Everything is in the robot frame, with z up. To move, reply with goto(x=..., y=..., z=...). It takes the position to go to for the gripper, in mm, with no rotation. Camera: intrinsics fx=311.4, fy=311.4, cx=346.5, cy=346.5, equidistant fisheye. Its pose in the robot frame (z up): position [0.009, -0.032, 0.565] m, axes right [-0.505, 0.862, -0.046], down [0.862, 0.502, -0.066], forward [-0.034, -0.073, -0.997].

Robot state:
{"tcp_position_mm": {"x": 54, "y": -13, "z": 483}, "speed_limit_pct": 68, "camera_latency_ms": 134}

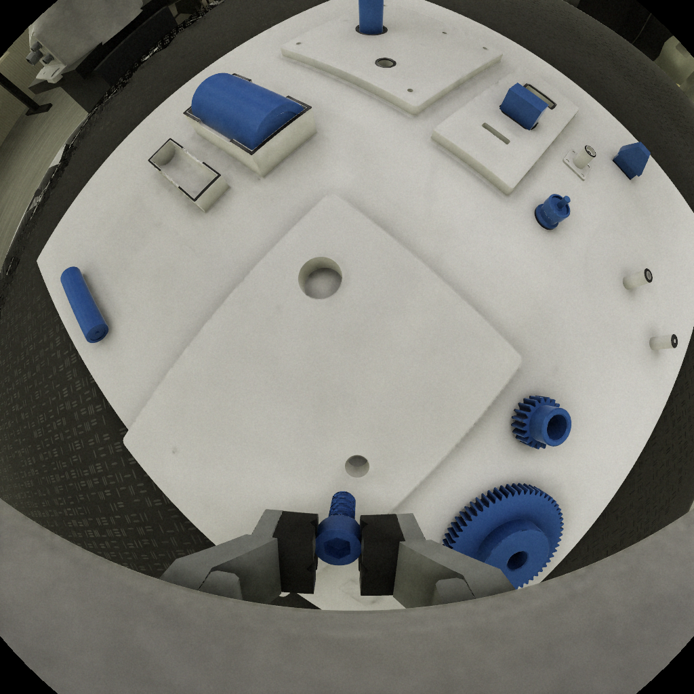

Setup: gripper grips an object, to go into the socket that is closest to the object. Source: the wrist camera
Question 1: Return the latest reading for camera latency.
134 ms
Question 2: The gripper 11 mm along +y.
goto(x=54, y=-2, z=483)
